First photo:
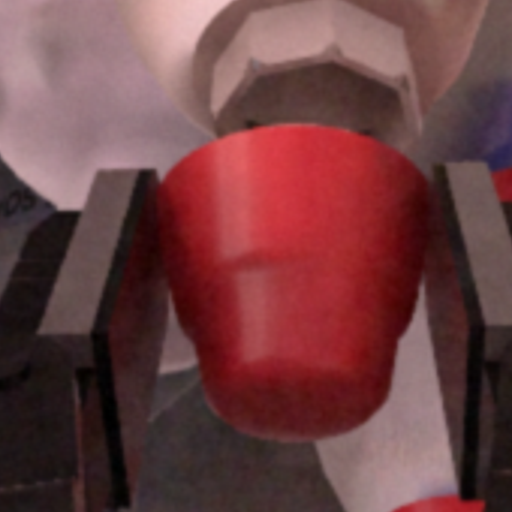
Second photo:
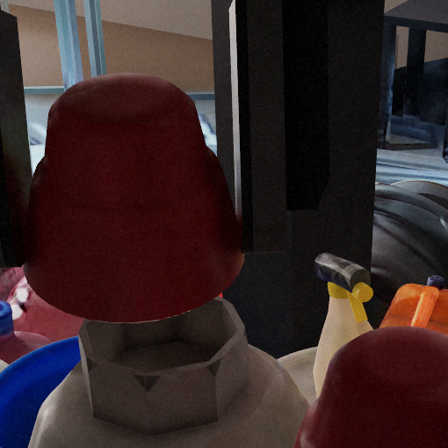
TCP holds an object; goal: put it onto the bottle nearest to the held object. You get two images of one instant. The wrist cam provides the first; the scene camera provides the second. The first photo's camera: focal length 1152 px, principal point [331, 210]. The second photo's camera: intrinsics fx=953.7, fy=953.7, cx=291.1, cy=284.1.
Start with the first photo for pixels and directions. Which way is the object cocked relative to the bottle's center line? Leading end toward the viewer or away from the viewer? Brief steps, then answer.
If it were straight, the object would be seen about 48° from end-on
It's seen about 55° from end-on
Its rear end leans 55 - 48 = 7° away from the viewer, so its leading end points toward the viewer
Answer: Toward
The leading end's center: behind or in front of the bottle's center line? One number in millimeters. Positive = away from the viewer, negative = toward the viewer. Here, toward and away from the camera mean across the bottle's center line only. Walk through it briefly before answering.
The first photo: leading end at [293, 206], bottle at [318, 133]
The second photo: leading end at [135, 258], bottle at [162, 327]
Let g be the gap along the axis, d the offset away from the first photo's camera, and s the offset to the right in the first photo
s ≈ -3.3 mm
In the first photo it looks 9.2 mm out along the axis: 0.7 g + 0.72 d + 0.01 s = 9.2
In the second photo it looks 11.5 mm out along the axis: 0.84 g - 0.54 d - 0.04 s = 11.5
Solving: g = 13.4 mm, d = -0.2 mm
Answer: -0.2
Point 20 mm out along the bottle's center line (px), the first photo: [321, 247]
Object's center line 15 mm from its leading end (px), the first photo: [295, 309]
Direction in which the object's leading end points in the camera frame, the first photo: [-0.03, -0.82, 0.57]
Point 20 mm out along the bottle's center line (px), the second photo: [153, 220]
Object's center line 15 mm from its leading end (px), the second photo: [128, 177]
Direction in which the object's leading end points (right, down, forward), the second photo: [-0.03, 0.80, 0.61]
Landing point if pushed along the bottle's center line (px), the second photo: [142, 328]
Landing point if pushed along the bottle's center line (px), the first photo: [293, 132]
